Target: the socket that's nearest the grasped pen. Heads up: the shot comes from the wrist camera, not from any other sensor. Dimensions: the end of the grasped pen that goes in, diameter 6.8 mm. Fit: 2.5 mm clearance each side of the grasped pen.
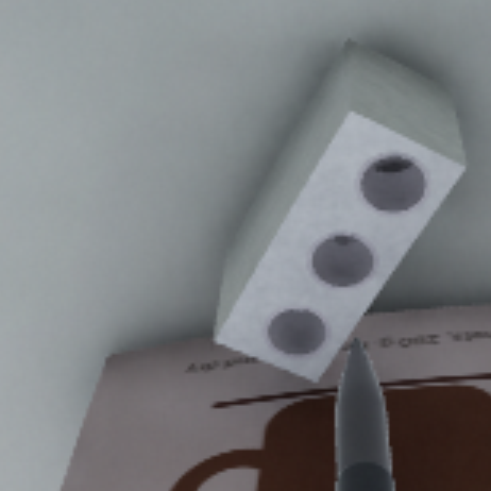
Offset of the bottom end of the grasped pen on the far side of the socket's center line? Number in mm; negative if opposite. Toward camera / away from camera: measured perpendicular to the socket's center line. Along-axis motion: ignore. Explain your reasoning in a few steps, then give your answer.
Leading end at (356, 338), socket at (342, 261)
Gap along the axis ≈ 21.7 mm
Pushed straight in, it lands at (355, 273)
Its miss has a component of 12.1 px to the far side
Scale that way ≈ 4.27 px/mm
Offset = 12.1 / 4.27 = 2.8 mm
So: 2.8

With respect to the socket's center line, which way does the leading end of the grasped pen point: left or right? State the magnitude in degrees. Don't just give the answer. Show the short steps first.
Leading end at (356, 338)
30 mm back along its center line: (361, 437)
If it were straight, that would be at (358, 450)
The difference has a component of 3.5 px right
At about 6.38 px/mm, that's 3.5 / 6.38 = 0.5 mm
Its tail end leans asin(0.5 / 30) = 1° that way, so its leading end points left
So: Left, 1°

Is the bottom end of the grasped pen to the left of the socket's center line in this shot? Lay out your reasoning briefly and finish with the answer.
Leading end at (356, 338), socket at (342, 261)
Gap along the axis ≈ 21.7 mm
Pushed straight in, it lands at (355, 273)
Its miss has a component of 13.0 px right
Scale that way ≈ 5.2 px/mm
Offset = 13.0 / 5.2 = 2.5 mm
So: No

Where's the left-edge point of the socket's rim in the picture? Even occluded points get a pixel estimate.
(311, 262)

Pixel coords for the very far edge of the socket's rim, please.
(342, 287)

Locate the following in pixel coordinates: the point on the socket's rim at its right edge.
(373, 261)

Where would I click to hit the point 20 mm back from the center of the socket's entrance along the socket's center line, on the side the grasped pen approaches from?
(342, 320)

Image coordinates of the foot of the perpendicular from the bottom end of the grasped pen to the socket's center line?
(342, 325)
